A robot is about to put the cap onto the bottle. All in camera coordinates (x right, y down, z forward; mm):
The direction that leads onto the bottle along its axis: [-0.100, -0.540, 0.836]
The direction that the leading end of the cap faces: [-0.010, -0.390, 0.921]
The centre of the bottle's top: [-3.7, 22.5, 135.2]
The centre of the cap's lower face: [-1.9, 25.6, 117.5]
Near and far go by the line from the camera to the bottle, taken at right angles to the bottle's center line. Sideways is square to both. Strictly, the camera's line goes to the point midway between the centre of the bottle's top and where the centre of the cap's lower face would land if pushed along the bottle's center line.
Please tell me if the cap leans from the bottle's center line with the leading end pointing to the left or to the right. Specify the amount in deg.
4.3° right
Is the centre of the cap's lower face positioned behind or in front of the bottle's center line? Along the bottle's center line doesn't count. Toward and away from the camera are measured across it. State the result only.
In front
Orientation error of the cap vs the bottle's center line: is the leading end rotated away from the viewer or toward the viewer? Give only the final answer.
Away
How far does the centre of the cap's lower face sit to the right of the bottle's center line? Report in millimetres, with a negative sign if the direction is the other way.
1
